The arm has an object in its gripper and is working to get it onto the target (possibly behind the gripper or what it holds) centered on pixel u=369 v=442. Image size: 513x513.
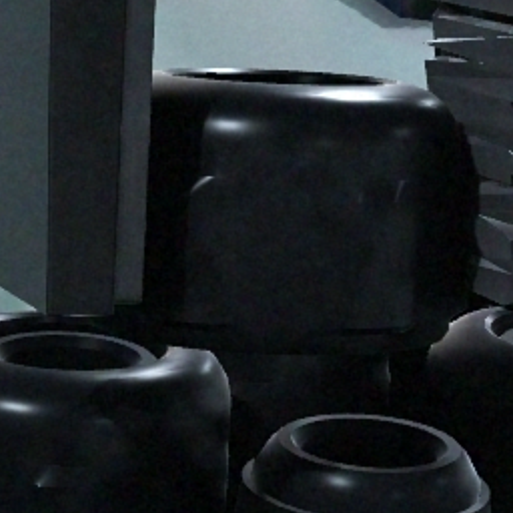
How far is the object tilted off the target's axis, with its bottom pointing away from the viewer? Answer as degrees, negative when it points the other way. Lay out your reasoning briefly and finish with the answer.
If it were straight, the object would be seen about 74° from end-on
It's seen about 81° from end-on
Its tail end leans 81 - 74 = 7° away from the viewer, so its bottom points toward the viewer
So: -7
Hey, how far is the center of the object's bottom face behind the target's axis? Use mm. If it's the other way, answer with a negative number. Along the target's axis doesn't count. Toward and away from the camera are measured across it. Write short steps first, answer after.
Bottom at (269,327), target at (369,442)
Gap along the axis ≈ 13.1 mm
Pushed straight on, it lands at (260,443)
Its miss has a component of 10.4 px toward the viewer
Scale that way ≈ 2.85 px/mm
Offset = 10.4 / 2.85 = 3.6 mm
So: -3.6
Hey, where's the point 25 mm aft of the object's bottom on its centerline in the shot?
(279,91)
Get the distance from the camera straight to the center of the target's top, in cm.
30.2 cm
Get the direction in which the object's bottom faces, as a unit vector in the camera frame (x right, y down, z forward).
[-0.05, 0.99, 0.16]
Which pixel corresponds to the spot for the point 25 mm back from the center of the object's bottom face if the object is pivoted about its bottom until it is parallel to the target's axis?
(286,95)
